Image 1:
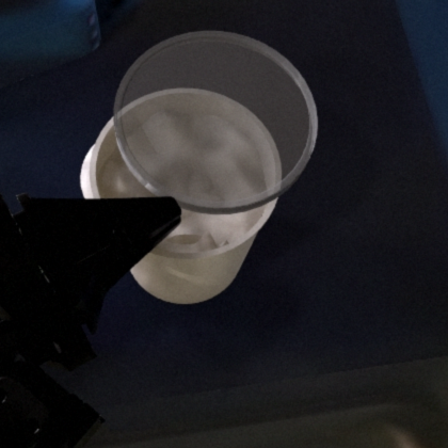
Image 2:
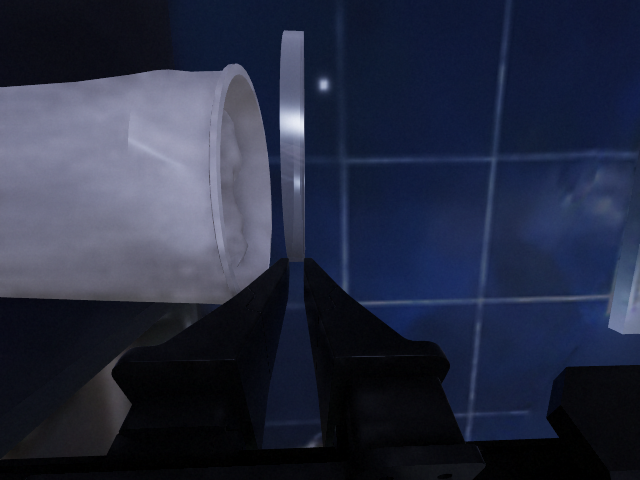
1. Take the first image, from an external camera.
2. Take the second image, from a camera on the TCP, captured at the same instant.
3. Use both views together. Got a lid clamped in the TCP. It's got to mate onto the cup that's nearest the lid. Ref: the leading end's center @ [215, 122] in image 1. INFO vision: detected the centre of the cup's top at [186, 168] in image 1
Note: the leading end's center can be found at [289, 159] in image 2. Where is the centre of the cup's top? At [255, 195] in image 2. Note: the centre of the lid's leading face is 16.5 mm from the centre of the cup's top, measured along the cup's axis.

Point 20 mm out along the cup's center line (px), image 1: [187, 151]
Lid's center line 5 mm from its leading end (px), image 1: [216, 117]
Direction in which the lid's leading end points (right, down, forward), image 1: [-0.09, 0.36, 0.93]
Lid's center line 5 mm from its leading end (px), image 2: [298, 159]
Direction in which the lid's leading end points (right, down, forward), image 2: [-1.00, 0.00, -0.05]
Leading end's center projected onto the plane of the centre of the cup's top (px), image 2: [260, 159]
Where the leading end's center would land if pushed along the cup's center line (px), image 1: [214, 136]

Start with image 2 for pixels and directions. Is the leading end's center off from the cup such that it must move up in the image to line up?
No

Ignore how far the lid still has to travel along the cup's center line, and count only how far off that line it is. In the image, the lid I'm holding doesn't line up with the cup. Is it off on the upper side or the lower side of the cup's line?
upper

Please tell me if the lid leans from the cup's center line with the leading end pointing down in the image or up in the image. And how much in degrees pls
Up, 1°

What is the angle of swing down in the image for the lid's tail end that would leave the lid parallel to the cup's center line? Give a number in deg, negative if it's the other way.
-1

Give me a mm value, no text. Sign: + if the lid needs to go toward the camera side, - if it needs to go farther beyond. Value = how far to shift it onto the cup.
19.8

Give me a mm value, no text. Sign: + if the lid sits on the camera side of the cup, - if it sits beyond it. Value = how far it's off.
-19.8

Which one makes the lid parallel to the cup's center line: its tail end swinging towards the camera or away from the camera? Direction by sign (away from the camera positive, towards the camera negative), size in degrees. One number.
-1

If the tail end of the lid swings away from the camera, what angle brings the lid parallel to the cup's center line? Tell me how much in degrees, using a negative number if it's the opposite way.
-1
